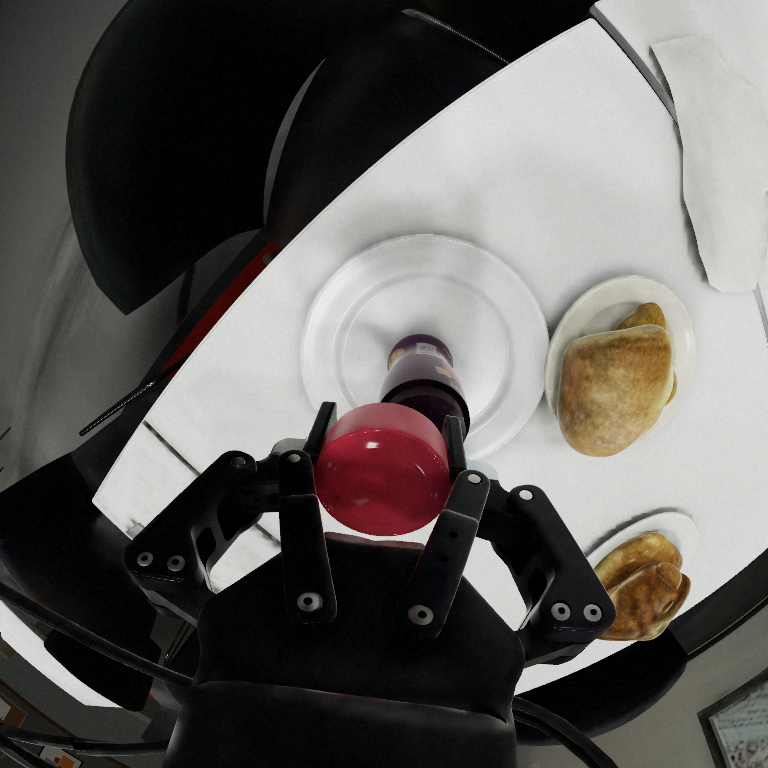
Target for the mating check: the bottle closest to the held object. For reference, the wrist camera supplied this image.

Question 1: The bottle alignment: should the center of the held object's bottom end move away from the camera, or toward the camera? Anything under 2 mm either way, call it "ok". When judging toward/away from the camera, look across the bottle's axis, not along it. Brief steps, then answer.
Leading end at (385, 457), bottle at (423, 434)
Gap along the axis ≈ 31.6 mm
Pushed straight on, it lands at (389, 421)
Its miss has a component of 11.3 px toward the camera
Scale that way ≈ 1.82 px/mm
Offset = 11.3 / 1.82 = 6.2 mm
=> Away
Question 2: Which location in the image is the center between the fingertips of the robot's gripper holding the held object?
(389, 422)
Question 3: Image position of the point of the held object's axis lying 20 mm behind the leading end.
(381, 487)
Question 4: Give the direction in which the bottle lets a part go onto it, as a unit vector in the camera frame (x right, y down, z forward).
[0.07, -0.37, 0.93]
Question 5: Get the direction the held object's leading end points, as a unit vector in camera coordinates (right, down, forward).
[0.07, -0.37, 0.92]
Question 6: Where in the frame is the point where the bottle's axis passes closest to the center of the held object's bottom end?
(424, 471)
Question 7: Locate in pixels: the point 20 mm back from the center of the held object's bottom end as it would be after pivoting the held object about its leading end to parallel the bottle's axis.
(381, 486)
